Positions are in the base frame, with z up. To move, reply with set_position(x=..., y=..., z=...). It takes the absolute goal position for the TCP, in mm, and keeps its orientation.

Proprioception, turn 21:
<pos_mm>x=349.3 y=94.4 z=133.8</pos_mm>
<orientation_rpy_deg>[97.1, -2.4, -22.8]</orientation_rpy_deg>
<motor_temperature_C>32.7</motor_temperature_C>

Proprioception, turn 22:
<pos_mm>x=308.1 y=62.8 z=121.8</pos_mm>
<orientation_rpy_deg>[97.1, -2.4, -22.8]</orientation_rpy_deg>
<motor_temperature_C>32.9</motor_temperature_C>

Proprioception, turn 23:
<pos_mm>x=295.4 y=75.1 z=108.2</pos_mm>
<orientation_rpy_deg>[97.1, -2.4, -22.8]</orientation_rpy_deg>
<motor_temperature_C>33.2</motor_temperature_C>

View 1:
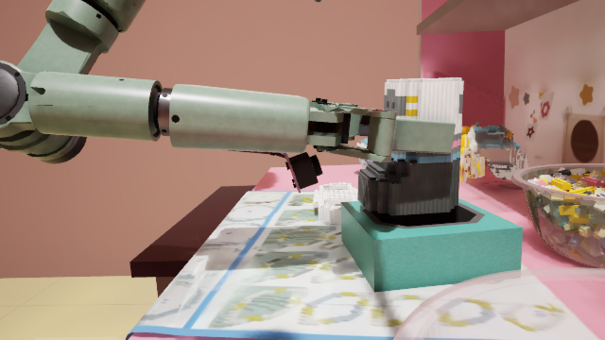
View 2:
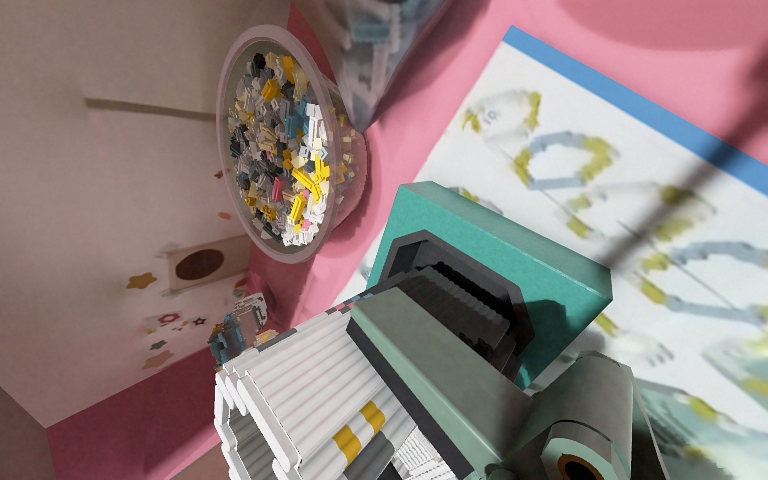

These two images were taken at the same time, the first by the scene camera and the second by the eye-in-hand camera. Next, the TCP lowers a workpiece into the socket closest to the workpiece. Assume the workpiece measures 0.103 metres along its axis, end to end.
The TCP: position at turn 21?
x=349.3 y=94.4 z=133.8

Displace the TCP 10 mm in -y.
set_position(x=295.4, y=65.1, z=108.2)
